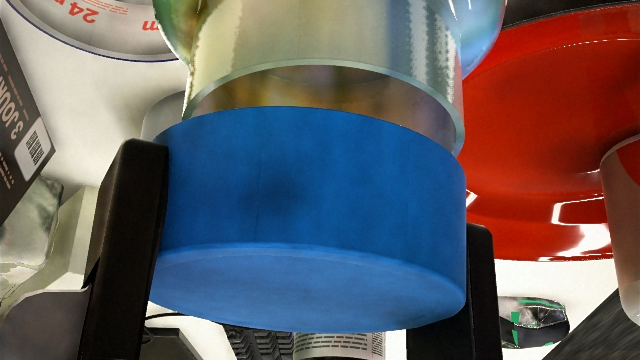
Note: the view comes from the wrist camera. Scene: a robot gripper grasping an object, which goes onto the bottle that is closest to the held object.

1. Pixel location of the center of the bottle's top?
(322, 141)

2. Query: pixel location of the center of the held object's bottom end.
(304, 182)

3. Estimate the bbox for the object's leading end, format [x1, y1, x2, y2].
[143, 105, 465, 234]

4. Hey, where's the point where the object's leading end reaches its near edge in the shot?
(305, 105)

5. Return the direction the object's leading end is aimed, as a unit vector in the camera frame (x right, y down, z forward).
[0.06, -0.92, 0.39]

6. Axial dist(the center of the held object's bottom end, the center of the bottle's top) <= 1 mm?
No

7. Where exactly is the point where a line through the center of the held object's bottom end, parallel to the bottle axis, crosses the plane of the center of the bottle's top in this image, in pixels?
(305, 150)

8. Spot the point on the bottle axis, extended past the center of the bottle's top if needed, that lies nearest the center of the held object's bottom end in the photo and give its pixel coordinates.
(321, 172)

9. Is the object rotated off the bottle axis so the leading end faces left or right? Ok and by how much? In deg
Right, 1.2°

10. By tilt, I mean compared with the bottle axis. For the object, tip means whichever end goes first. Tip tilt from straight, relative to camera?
3.4° toward the camera.

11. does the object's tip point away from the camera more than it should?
no

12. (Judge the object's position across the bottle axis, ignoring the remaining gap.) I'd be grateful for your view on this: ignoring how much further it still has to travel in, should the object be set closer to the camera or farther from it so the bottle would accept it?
closer

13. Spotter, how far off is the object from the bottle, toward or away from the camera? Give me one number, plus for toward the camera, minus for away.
-4.1 mm
